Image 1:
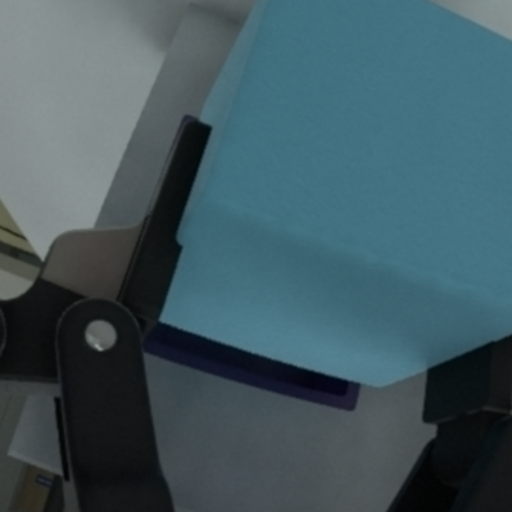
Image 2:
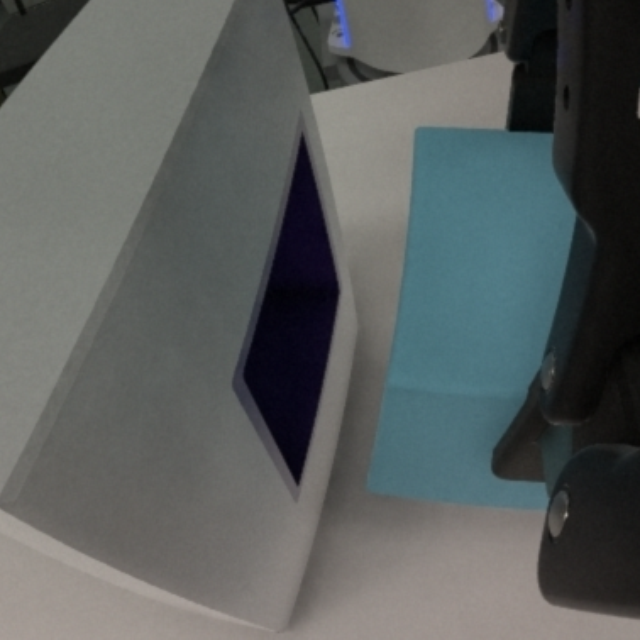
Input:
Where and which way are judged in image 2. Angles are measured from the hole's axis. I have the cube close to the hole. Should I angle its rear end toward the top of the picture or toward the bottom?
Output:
Top
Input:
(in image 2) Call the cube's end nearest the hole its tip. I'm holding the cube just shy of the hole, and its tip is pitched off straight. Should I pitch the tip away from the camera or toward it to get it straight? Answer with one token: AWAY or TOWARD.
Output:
AWAY
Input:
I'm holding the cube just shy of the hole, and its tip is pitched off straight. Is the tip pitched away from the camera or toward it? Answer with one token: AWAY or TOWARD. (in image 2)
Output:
TOWARD
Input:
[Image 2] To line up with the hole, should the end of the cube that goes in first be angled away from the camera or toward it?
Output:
away
